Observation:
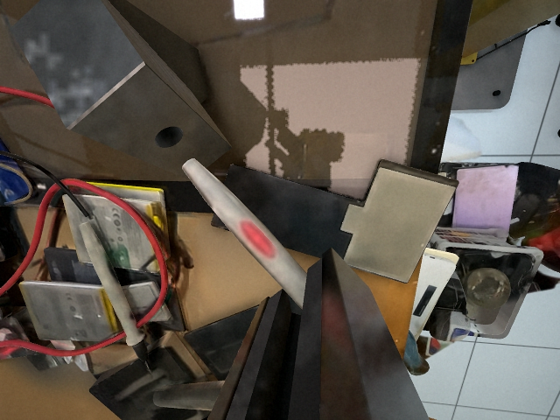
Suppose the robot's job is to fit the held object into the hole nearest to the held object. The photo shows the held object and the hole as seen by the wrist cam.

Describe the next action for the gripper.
Swing the held object's tail end 8 deg to the left and 10 deg toward the viewer, pivoting on its leading end. Then slide it straight in.
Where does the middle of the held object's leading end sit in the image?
[188, 163]
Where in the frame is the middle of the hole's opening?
[169, 137]
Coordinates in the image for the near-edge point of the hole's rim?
[163, 128]
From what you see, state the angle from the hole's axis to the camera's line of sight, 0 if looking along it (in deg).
53 deg
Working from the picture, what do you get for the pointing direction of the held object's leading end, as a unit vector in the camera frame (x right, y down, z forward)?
[-0.67, -0.74, 0.00]
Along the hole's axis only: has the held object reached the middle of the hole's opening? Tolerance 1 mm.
No
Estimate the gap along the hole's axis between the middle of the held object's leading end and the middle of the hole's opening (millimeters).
13.8 mm
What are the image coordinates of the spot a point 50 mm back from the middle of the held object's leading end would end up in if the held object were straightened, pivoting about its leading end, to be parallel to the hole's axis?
[265, 277]
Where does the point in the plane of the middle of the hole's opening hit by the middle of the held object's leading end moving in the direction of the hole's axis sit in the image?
[170, 136]
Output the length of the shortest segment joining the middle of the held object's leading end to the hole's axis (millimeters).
0.4 mm
